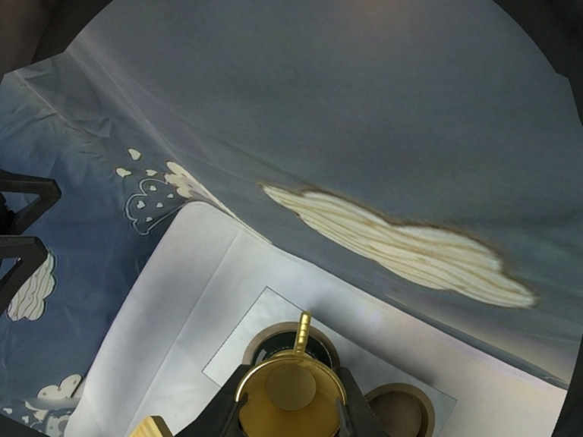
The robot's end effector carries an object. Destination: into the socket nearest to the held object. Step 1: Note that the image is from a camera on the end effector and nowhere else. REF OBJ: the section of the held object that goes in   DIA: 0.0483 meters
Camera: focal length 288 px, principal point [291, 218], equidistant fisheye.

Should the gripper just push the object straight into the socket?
Not yet. Swing the object's rear end 4° up in the image, pivoting on its leading end. Then slide it straight in.
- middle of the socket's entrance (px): [290, 369]
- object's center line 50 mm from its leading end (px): [291, 383]
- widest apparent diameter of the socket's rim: 82 px
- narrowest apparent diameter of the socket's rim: 78 px
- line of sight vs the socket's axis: 2°
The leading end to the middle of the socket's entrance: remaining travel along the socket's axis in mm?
Hard to tell when looking along the axis: probably 1 to 21 mm. A side view would help.
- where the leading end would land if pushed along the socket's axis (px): [291, 369]
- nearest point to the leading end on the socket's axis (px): [291, 369]
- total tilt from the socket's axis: 4°
